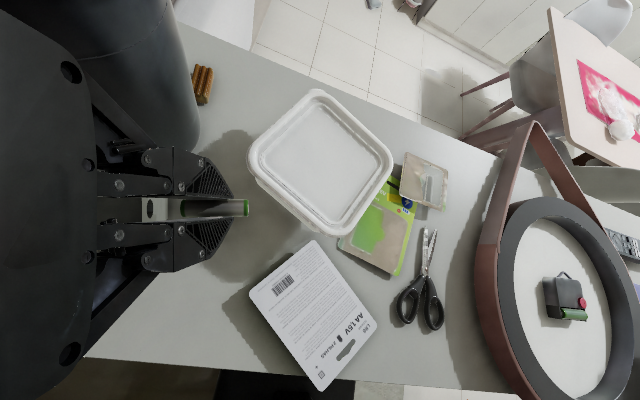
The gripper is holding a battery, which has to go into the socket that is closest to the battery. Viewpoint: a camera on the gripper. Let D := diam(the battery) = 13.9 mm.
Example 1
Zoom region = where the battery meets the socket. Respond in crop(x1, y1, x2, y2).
crop(80, 150, 230, 300)
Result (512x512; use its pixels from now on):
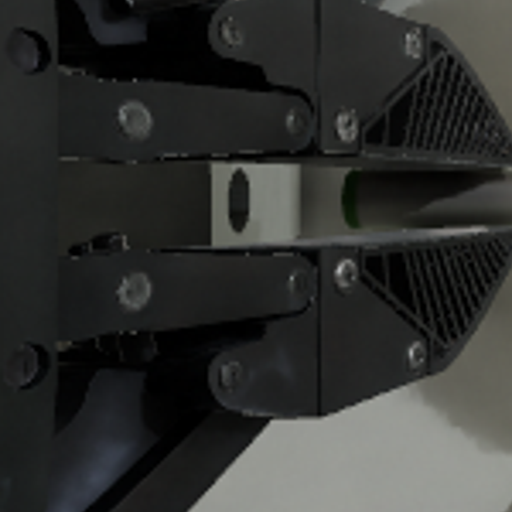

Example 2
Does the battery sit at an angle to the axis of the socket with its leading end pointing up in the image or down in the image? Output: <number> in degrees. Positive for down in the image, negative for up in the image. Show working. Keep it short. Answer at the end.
Leading end at [344, 199]
30 mm back along its center line: [486, 198]
If it were straight, that would be at [486, 198]
The difference has a component of 0.6 px up in the image
At about 4.21 px/mm, that's 0.6 / 4.21 = 0.1 mm
Its rear end leans asin(0.1 / 30) = 0° that way
=> 0

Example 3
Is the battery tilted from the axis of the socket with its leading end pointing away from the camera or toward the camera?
Away

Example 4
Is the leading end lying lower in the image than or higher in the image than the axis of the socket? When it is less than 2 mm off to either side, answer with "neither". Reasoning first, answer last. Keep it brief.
Leading end at [344, 199], socket at [239, 201]
Gap along the axis ≈ 21.7 mm
Pushed straight in, it lands at [231, 199]
Its miss has a component of 1.1 px up in the image
Scale that way ≈ 4.53 px/mm
Offset = 1.1 / 4.53 = 0.2 mm
=> neither

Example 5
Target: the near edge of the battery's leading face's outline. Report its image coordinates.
[335, 199]

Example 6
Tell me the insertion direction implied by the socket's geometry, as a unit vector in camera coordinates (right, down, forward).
[-0.94, -0.01, -0.33]

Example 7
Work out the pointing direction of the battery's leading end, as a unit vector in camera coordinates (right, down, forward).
[-0.97, 0.00, -0.26]

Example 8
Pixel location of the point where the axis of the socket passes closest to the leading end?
[349, 200]
